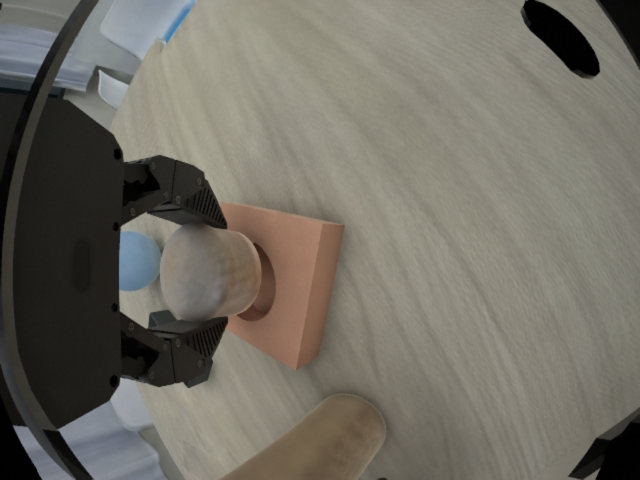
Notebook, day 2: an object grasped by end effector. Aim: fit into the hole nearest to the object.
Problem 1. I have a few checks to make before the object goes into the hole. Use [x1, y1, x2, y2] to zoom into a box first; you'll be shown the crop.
[150, 140, 350, 340]
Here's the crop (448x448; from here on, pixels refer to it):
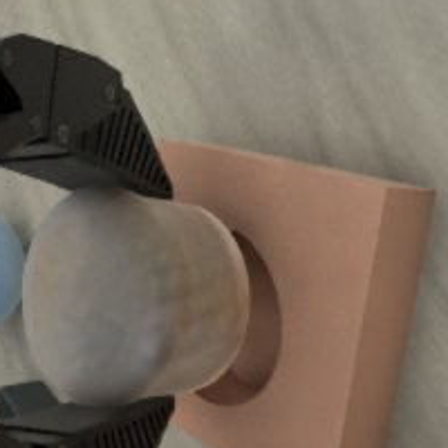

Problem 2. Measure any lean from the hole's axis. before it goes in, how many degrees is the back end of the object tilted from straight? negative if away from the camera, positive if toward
+9°

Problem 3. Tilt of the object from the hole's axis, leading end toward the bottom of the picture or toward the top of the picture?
Down

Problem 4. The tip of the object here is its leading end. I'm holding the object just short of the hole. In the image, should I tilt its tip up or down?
Up
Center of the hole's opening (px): [212, 315]
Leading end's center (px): [175, 298]
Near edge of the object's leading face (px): [251, 287]
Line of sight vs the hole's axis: 48°
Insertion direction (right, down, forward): [0.53, -0.01, 0.85]
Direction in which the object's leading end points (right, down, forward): [0.40, 0.10, 0.91]
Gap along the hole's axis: 16 mm
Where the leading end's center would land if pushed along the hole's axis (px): [210, 293]
